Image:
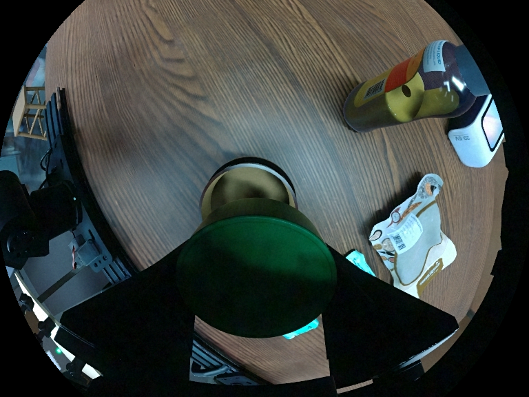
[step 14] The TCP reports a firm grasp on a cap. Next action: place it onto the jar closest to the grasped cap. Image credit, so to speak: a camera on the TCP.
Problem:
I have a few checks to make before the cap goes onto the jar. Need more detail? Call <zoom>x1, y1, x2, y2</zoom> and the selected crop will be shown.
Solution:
<zoom>160, 130, 420, 390</zoom>
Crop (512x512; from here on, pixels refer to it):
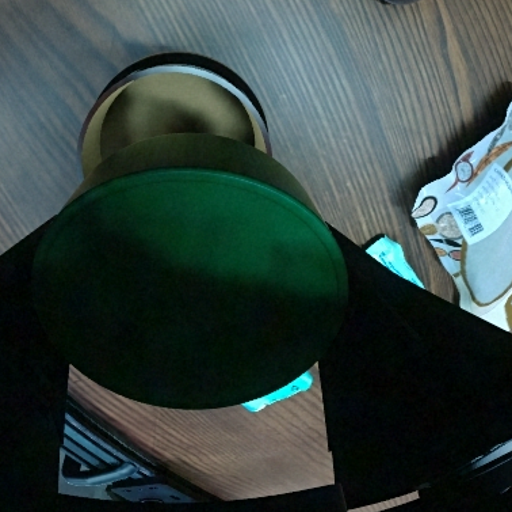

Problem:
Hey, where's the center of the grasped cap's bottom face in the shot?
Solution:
(191, 262)

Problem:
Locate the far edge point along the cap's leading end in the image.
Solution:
(182, 350)

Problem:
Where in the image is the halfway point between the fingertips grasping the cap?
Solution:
(192, 239)

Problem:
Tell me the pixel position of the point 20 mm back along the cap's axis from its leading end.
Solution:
(188, 313)

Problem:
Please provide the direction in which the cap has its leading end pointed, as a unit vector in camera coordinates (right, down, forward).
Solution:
[-0.01, -0.23, 0.97]

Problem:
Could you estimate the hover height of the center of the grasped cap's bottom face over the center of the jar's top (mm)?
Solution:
22 mm

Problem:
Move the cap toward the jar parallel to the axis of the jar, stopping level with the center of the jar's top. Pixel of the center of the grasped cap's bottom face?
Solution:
(191, 224)

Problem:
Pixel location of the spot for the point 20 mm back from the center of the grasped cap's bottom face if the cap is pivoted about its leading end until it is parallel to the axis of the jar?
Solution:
(190, 312)

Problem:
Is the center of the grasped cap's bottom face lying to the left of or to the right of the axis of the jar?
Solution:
Right

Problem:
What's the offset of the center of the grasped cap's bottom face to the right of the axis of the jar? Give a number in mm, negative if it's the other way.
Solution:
+7

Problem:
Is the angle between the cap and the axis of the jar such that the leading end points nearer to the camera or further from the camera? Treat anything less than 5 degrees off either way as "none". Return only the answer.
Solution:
none

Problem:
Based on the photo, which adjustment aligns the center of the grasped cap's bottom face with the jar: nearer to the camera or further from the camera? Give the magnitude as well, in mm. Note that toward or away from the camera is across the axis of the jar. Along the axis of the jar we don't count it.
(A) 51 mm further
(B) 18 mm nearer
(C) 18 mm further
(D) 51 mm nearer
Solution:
B

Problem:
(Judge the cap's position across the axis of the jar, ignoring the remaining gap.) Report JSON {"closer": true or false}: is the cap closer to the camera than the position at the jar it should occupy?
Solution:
{"closer": false}
